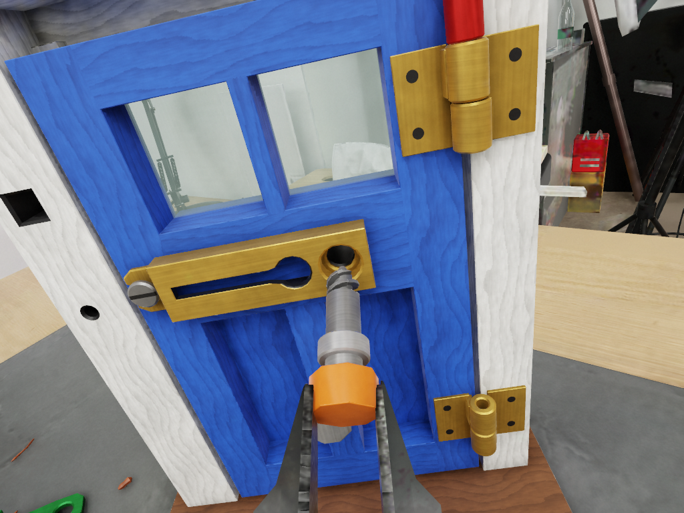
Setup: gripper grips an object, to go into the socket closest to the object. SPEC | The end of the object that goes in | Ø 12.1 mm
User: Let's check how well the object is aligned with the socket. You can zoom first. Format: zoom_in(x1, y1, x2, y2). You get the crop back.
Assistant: zoom_in(250, 170, 480, 400)
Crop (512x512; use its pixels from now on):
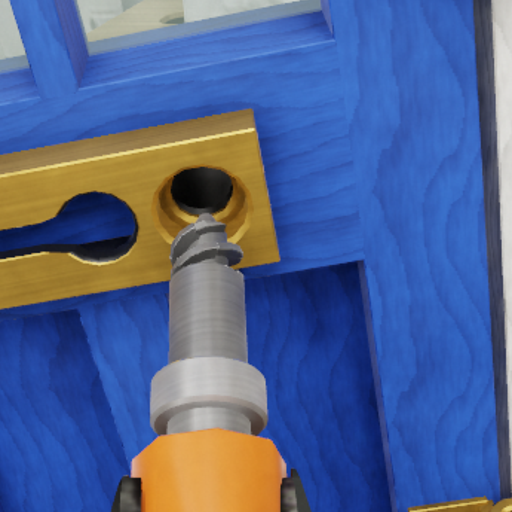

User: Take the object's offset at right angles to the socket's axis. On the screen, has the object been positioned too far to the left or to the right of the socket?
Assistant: It has been positioned too far to the right.

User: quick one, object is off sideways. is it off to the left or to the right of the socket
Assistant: to the right

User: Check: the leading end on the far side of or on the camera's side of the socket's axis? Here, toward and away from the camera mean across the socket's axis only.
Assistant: camera's side

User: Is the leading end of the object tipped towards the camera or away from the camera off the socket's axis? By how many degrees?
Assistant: towards, 21.8 degrees

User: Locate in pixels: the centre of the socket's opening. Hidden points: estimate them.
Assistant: (202, 209)

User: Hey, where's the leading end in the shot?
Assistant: (205, 216)

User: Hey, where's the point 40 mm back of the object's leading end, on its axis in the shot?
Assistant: (209, 437)

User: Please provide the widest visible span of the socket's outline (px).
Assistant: 91 px

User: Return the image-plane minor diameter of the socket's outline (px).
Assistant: 79 px

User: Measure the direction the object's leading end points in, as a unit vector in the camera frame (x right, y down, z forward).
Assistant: [-0.01, -0.77, 0.64]

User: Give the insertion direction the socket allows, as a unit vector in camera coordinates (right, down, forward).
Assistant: [-0.01, -0.48, 0.88]

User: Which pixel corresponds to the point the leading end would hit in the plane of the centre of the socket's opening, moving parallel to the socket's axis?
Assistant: (204, 167)

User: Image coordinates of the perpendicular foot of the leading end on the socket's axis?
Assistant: (202, 260)

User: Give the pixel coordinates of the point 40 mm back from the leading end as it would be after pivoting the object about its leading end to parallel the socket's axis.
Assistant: (209, 369)
